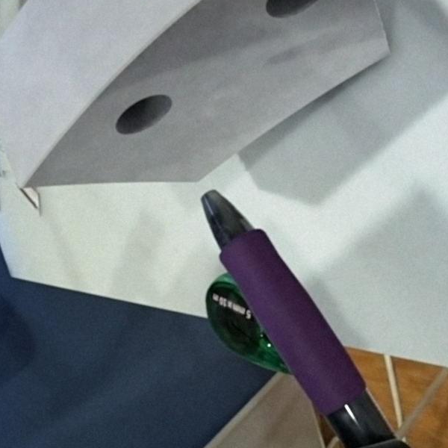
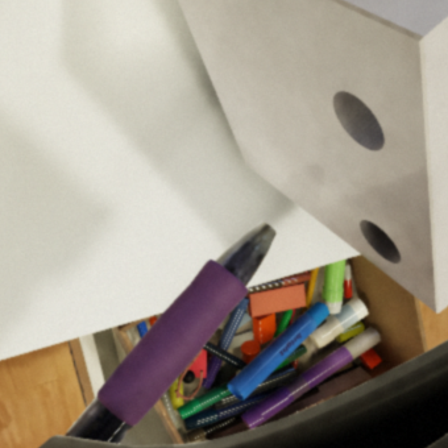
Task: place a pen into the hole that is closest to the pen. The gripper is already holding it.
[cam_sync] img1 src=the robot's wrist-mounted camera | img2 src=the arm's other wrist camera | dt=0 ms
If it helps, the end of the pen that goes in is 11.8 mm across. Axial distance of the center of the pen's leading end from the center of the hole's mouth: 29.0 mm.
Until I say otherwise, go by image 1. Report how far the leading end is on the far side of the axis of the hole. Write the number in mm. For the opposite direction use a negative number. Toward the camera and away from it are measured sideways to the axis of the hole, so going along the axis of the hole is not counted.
-4.6

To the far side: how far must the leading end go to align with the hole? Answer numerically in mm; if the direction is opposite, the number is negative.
4.6

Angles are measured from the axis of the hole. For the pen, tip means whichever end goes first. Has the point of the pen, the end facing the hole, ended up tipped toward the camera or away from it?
Away from it

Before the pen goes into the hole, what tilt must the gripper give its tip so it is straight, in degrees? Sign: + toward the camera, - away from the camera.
+9.8°
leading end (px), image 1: (208, 195)
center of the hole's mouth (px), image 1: (144, 115)
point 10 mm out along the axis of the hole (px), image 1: (161, 144)
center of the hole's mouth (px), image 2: (358, 121)
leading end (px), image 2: (269, 227)
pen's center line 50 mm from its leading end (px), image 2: (127, 397)
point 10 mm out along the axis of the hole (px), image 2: (322, 151)
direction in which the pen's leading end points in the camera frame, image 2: [0.64, -0.77, -0.04]
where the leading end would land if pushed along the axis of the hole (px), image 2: (368, 143)
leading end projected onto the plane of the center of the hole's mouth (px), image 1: (152, 100)

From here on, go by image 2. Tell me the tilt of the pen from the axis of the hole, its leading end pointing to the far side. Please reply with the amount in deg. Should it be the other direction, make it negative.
-0.4
